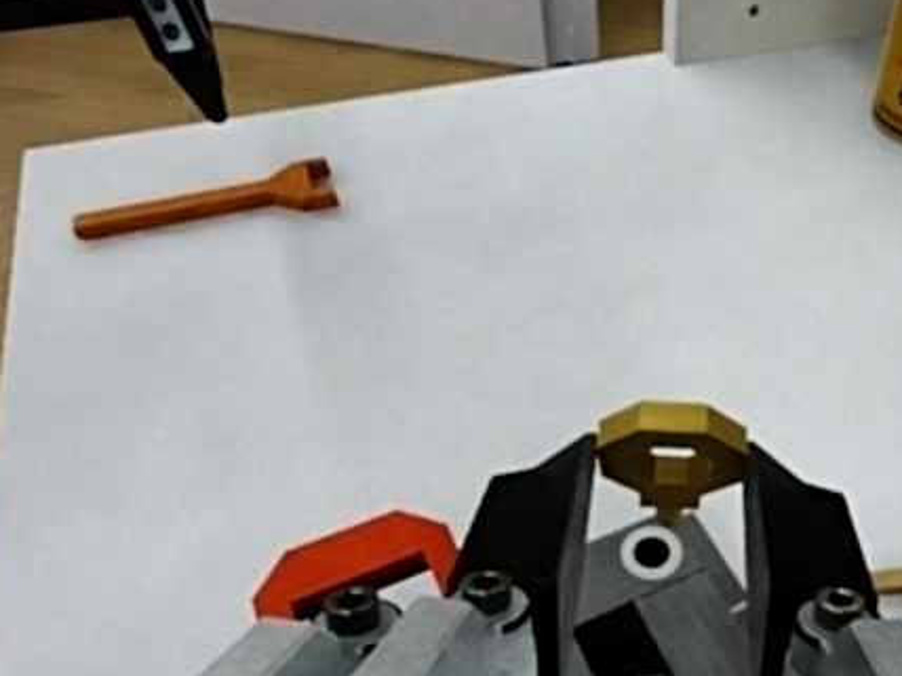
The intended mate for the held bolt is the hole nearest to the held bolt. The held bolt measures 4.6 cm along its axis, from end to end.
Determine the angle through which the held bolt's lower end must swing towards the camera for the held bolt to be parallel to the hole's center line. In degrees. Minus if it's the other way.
+11
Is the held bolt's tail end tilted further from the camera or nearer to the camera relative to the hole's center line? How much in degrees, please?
nearer, 11 degrees
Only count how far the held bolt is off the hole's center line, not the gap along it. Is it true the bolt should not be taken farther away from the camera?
No
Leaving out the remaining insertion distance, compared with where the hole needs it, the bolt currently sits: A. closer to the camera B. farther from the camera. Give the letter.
A
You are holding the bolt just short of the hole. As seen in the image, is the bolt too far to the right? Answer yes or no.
Yes
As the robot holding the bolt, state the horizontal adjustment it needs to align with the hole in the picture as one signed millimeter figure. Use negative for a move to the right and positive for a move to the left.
+4 mm
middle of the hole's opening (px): [651, 552]
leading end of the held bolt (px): [669, 521]
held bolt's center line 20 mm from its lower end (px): [670, 481]
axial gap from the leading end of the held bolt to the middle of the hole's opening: 0.028 m
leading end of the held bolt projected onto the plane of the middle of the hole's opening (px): [666, 583]
